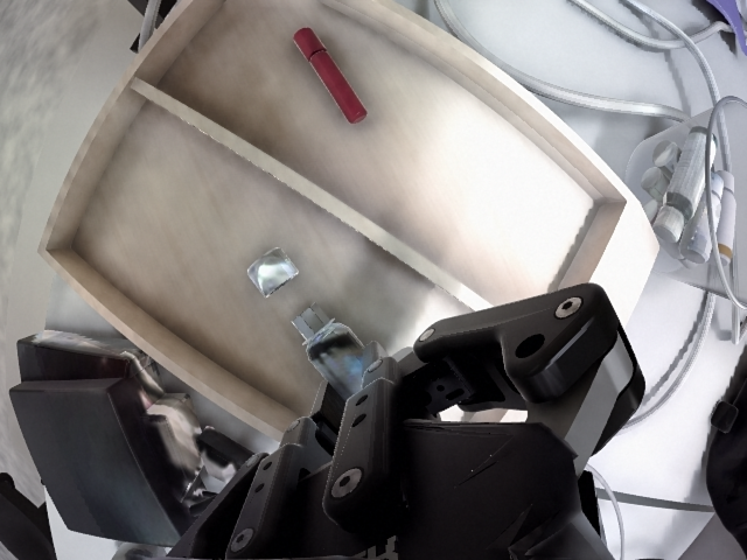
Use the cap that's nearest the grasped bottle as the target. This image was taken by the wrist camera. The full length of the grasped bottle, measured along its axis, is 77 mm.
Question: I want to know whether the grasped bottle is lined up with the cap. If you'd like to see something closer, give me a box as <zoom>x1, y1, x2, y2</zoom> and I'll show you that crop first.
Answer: <zoom>230, 250, 390, 410</zoom>
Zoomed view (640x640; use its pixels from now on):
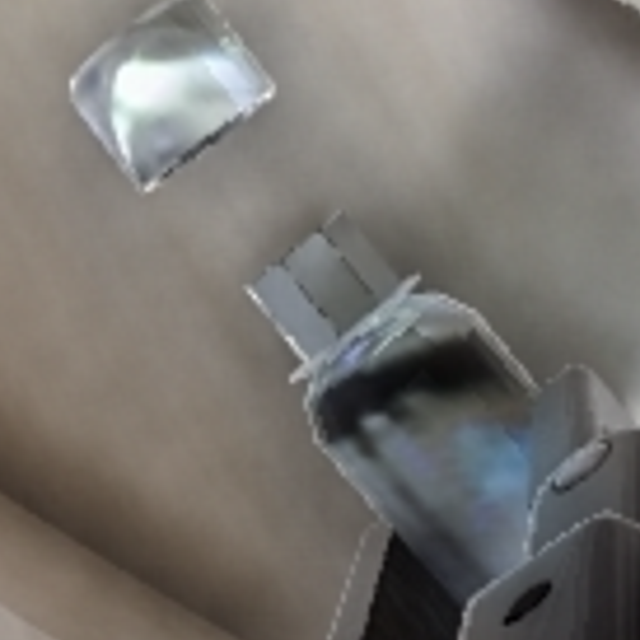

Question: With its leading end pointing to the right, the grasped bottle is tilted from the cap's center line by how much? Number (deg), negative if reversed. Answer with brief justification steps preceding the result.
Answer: Leading end at (293, 249)
30 mm back along its center line: (475, 469)
If it were straight, that would be at (472, 469)
The difference has a component of 2.2 px to the right
At about 9.38 px/mm, that's 2.2 / 9.38 = 0.2 mm
Its back end leans asin(0.2 / 30) = 0° that way
Answer: 0
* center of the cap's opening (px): (209, 140)
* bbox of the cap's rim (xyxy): [152, 96, 266, 185]
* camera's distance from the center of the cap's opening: 14.5 cm
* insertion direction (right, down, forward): [-0.61, -0.79, -0.08]
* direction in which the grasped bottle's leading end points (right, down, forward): [-0.62, -0.78, -0.06]
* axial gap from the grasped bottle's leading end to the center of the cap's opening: 14.2 mm
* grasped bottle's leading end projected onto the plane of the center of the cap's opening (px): (209, 141)
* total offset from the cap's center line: 2.0 mm
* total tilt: 1 degree
